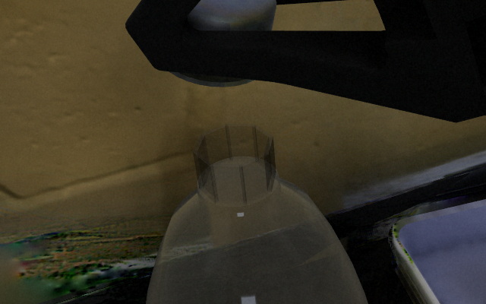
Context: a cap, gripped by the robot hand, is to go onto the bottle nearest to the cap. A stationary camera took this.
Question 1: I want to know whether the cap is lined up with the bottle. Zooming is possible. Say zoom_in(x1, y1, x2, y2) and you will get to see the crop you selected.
zoom_in(50, 0, 330, 280)
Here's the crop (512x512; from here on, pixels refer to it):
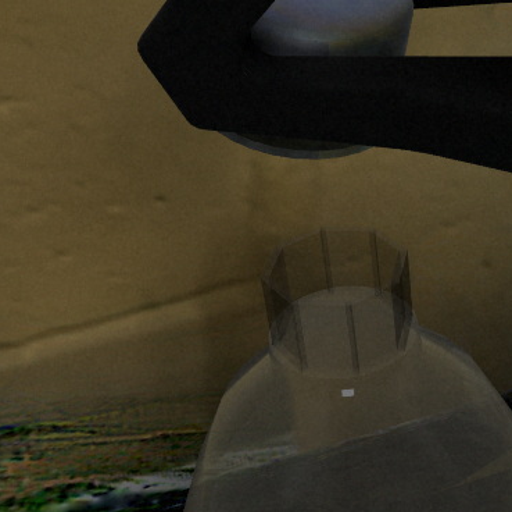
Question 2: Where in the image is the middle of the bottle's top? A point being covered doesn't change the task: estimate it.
(334, 263)
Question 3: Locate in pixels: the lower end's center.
(298, 91)
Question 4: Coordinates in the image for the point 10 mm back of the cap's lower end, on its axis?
(304, 33)
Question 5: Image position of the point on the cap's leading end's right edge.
(404, 95)
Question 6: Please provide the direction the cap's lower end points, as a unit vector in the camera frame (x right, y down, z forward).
[-0.13, 0.70, 0.70]
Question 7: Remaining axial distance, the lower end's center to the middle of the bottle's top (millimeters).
34 mm
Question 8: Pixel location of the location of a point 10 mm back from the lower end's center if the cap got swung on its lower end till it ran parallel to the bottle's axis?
(289, 27)
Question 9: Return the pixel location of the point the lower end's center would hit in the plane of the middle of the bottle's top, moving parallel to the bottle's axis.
(323, 274)
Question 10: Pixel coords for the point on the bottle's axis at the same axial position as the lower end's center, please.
(311, 82)
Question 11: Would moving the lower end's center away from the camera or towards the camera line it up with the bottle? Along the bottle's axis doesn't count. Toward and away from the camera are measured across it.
Away
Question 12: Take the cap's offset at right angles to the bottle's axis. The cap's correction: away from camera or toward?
Away from the camera.
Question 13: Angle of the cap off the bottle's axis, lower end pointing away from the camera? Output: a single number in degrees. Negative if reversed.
11
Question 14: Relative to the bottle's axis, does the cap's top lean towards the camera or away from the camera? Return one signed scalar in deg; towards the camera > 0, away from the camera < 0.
11
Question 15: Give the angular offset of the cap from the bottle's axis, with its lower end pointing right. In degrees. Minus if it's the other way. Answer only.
-12
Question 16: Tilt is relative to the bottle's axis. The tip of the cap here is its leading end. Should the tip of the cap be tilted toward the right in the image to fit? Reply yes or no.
yes
